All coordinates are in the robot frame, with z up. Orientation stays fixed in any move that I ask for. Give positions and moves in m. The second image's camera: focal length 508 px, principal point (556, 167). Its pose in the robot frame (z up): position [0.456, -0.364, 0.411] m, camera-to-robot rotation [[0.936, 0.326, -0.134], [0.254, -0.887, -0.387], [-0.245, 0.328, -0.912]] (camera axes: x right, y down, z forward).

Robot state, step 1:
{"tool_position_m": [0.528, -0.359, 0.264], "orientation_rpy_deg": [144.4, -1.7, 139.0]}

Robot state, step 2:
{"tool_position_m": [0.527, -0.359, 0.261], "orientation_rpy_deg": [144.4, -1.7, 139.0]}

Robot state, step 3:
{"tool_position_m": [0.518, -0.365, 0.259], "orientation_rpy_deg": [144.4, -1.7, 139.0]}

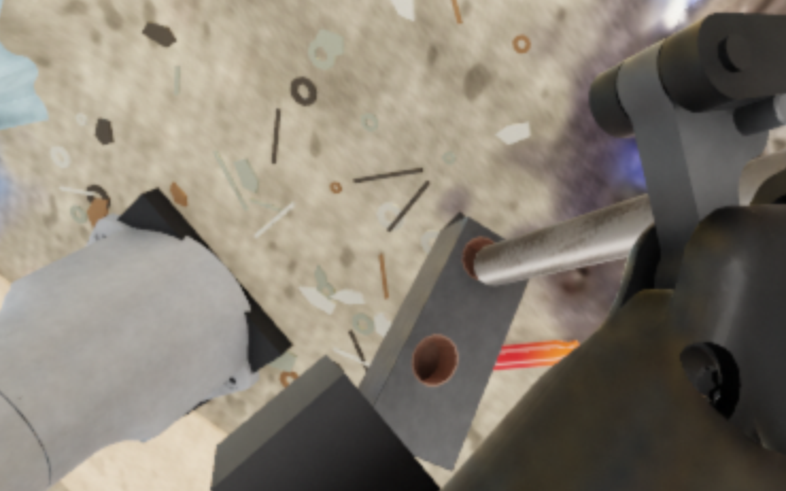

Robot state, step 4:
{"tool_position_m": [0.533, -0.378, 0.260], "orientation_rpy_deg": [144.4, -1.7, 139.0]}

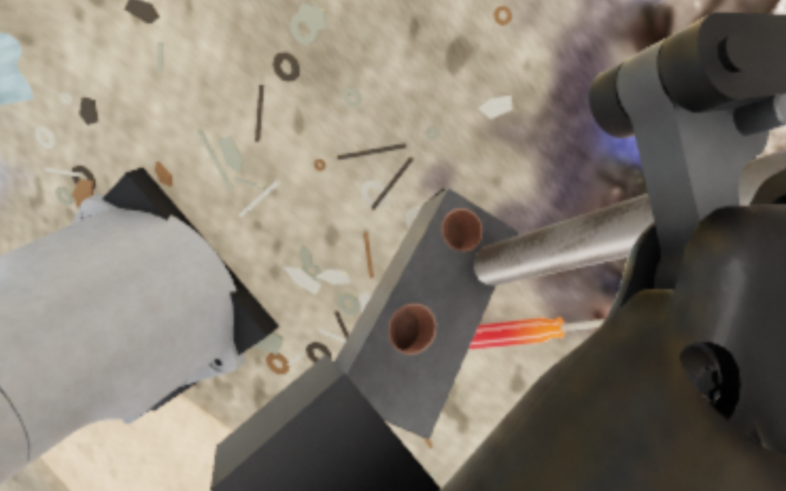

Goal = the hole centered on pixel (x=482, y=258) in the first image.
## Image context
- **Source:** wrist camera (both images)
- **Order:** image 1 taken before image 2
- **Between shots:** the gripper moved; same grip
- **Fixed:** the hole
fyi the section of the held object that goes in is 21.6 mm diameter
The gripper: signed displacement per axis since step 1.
[0.005, -0.019, -0.004]
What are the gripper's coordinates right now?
[0.533, -0.378, 0.260]
